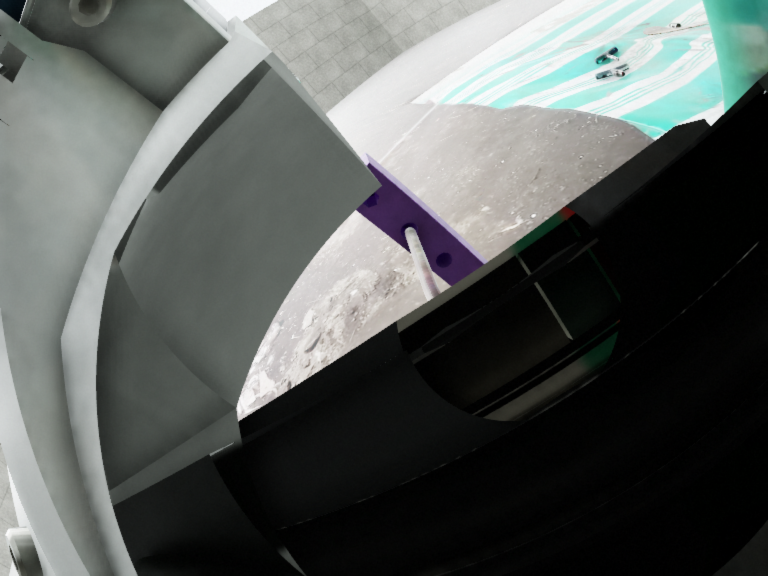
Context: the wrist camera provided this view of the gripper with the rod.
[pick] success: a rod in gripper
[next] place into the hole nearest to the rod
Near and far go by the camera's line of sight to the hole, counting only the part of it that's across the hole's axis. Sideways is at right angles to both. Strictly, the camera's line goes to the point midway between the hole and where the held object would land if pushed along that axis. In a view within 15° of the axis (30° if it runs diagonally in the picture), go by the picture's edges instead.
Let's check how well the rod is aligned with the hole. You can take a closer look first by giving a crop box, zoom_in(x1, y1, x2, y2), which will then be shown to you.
zoom_in(350, 180, 450, 280)
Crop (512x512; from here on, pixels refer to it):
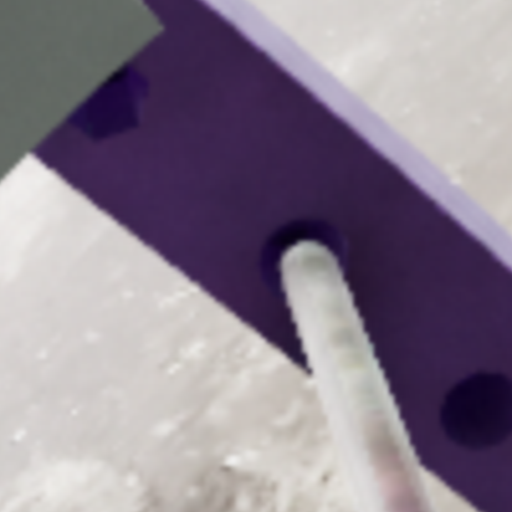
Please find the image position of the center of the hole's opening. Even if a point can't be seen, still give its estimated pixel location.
(304, 261)
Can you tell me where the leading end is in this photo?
(305, 261)
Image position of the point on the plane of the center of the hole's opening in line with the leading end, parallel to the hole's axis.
(304, 259)
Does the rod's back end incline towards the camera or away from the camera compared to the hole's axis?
towards
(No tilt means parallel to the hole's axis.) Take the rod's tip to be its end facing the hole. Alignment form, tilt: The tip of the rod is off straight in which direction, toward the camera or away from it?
The tip is off straight by 3° away from the camera.
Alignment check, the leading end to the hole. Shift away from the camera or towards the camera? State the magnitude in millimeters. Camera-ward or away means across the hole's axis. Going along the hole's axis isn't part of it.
0 mm
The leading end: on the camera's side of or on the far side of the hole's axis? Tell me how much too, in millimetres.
0 mm
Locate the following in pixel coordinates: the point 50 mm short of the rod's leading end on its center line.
(372, 425)
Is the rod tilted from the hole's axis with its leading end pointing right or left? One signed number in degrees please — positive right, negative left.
1
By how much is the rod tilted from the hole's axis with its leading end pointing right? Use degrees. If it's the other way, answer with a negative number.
1
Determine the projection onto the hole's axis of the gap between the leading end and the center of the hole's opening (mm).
1 mm
